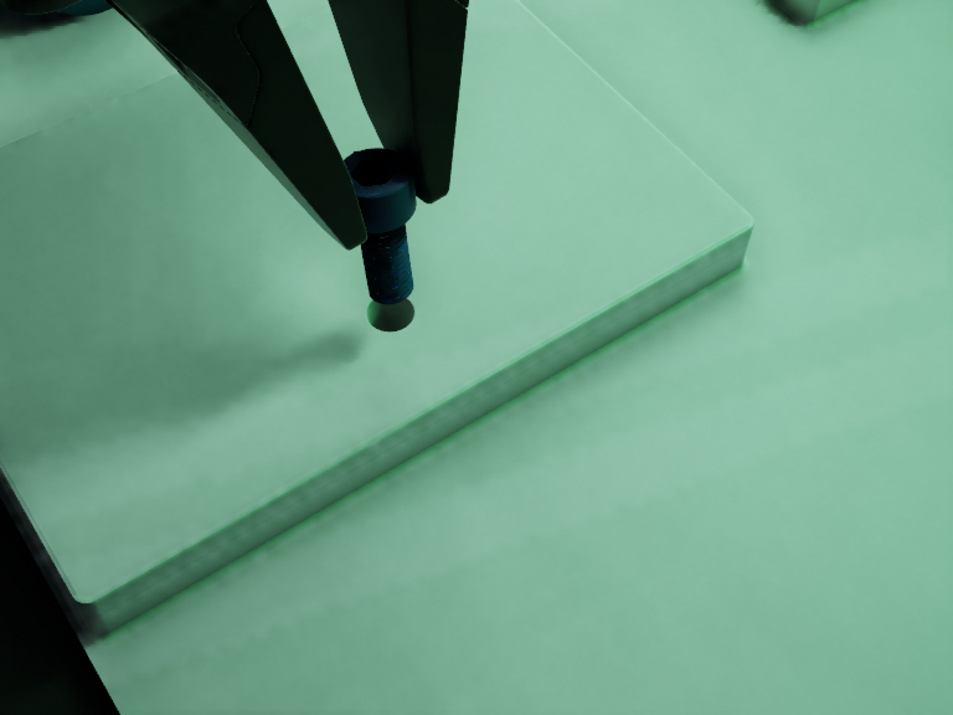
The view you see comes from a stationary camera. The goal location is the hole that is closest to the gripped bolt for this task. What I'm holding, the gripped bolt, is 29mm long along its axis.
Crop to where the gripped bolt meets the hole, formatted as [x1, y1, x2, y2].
[280, 150, 560, 430]
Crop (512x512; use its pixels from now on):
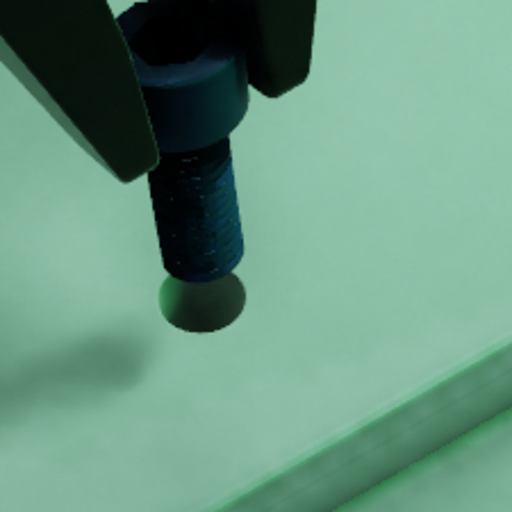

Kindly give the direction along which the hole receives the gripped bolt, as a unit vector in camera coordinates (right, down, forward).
[-0.02, 0.58, 0.82]

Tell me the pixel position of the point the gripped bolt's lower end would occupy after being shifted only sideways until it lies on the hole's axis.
[197, 223]

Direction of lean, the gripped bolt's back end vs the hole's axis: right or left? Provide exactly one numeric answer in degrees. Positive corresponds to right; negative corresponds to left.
-4

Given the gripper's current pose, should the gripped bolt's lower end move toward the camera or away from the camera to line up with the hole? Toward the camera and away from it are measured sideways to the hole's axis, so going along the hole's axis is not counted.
away

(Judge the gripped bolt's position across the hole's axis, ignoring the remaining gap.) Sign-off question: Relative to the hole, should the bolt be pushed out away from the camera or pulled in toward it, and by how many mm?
Out away from the camera, 4 mm

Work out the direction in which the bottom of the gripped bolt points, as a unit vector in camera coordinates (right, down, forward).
[0.06, 0.65, 0.76]

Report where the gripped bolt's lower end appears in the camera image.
[203, 256]

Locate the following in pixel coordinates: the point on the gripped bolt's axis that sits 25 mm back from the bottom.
[173, 66]

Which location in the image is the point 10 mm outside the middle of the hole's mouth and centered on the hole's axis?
[198, 237]

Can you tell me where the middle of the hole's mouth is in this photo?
[201, 297]

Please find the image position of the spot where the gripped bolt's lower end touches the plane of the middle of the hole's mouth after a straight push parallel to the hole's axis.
[207, 329]

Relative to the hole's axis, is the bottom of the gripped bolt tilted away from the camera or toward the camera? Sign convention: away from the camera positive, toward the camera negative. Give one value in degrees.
-6

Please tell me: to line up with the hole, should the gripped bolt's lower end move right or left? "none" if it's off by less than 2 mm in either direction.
none

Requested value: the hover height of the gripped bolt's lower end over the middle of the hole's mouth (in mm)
12 mm
